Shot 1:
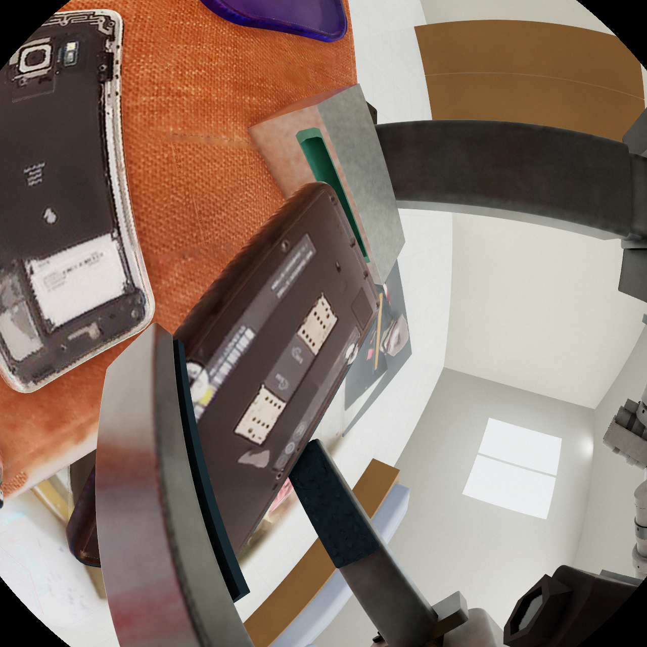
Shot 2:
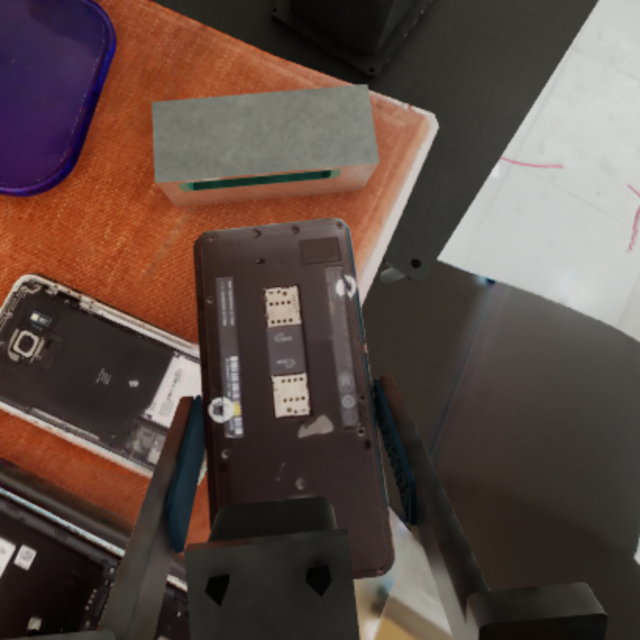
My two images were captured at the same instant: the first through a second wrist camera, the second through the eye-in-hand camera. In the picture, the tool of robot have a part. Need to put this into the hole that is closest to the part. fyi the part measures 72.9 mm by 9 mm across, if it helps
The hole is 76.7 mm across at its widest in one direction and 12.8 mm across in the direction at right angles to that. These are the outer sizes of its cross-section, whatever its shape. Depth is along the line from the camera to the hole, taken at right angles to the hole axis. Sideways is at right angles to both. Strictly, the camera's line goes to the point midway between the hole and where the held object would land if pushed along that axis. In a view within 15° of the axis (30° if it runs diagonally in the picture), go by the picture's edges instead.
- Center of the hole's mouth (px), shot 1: (337, 203)
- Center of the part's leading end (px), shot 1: (353, 249)
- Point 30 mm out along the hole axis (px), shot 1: (307, 239)
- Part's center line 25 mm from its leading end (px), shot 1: (324, 292)
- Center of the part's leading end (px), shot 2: (270, 225)
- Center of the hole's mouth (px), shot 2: (260, 180)
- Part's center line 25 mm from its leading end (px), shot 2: (275, 278)
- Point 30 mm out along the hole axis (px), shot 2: (265, 235)
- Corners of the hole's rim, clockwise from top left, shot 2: (186, 183), (332, 169), (329, 178), (191, 190)
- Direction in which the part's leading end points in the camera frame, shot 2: [-0.11, -0.97, 0.21]
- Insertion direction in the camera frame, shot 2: [-0.10, -0.97, 0.21]
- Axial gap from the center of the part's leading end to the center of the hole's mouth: 30.8 mm
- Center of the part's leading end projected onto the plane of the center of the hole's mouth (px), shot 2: (264, 164)
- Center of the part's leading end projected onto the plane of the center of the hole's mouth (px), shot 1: (379, 208)
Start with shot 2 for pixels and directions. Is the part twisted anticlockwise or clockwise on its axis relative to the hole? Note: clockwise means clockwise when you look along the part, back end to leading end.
Anticlockwise
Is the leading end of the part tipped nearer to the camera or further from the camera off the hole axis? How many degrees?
0 deg
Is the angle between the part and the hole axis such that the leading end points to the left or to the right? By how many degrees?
0 deg
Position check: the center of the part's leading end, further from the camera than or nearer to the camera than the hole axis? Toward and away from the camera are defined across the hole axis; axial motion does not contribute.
Nearer
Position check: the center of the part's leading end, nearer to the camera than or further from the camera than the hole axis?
Nearer
